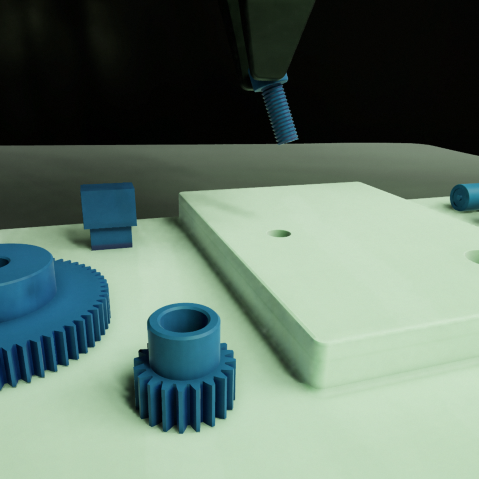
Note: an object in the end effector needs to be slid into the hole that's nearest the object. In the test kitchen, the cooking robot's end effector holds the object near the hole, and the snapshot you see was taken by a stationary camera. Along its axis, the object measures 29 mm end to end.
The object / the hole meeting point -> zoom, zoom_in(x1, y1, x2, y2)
zoom_in(170, 0, 440, 270)
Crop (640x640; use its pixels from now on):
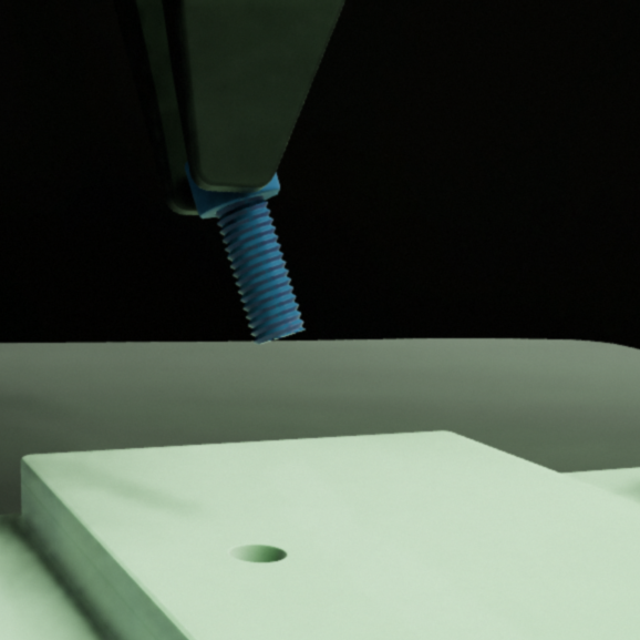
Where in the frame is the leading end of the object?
[280, 337]
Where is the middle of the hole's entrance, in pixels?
[257, 552]
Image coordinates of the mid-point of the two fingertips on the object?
[225, 199]
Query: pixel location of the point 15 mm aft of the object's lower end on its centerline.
[251, 240]
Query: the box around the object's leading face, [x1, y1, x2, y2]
[254, 329, 305, 346]
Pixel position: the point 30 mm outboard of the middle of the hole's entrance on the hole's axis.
[267, 363]
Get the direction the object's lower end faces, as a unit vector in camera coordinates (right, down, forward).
[0.30, 0.94, 0.15]
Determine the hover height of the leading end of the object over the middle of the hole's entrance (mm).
34
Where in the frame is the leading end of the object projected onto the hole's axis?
[268, 339]
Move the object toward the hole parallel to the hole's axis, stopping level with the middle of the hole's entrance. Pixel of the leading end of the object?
[268, 547]
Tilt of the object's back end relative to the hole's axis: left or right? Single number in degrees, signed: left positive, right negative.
+20
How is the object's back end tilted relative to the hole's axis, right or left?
Left
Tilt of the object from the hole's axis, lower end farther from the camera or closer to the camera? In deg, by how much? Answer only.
8 degrees closer
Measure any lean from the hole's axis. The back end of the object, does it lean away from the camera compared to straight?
Yes
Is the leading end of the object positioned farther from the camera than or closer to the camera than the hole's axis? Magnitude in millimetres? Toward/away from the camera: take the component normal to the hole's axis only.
3 mm farther
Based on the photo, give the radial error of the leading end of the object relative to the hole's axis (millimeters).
3
